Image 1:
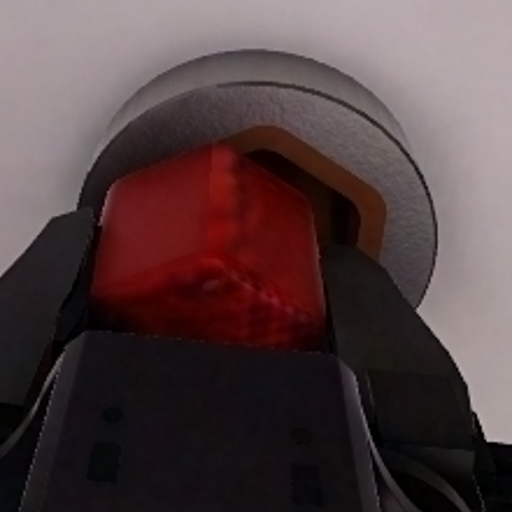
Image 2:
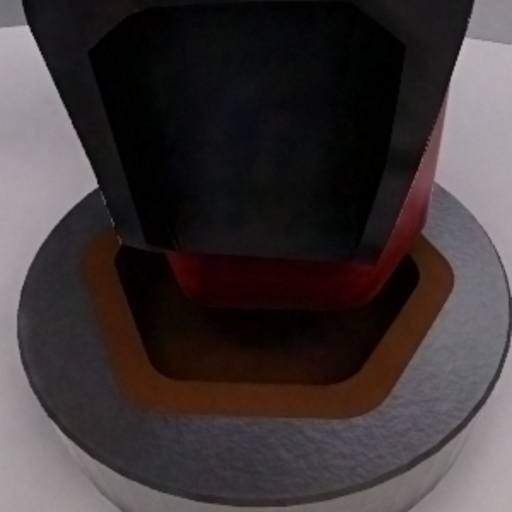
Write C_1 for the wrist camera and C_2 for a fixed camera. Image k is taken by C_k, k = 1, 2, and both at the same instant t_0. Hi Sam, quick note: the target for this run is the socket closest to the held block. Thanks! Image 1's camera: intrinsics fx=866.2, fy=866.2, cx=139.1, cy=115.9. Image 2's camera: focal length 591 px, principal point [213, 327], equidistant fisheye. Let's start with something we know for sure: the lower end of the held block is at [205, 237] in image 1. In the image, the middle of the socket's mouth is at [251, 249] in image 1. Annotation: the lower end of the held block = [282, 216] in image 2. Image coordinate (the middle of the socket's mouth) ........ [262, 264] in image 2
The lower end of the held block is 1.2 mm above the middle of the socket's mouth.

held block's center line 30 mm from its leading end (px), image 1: [199, 331]
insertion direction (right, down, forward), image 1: [0.11, -0.40, 0.91]
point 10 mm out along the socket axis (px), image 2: [259, 209]
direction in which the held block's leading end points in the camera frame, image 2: [0.09, 0.63, 0.77]
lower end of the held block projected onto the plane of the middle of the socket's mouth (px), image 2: [282, 222]
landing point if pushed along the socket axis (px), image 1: [206, 234]

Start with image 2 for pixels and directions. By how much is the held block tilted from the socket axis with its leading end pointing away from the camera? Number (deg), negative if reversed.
0

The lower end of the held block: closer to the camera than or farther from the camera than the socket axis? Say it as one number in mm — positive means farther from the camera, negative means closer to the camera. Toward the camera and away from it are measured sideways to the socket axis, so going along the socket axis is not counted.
9.1

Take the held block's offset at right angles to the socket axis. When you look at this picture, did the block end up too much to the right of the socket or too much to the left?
right

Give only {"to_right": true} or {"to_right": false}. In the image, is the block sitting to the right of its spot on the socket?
{"to_right": true}

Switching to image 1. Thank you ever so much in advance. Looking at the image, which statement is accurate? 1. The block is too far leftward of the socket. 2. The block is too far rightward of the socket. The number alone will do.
1

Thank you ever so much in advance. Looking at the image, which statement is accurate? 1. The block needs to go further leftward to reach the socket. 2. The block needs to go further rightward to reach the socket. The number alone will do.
2
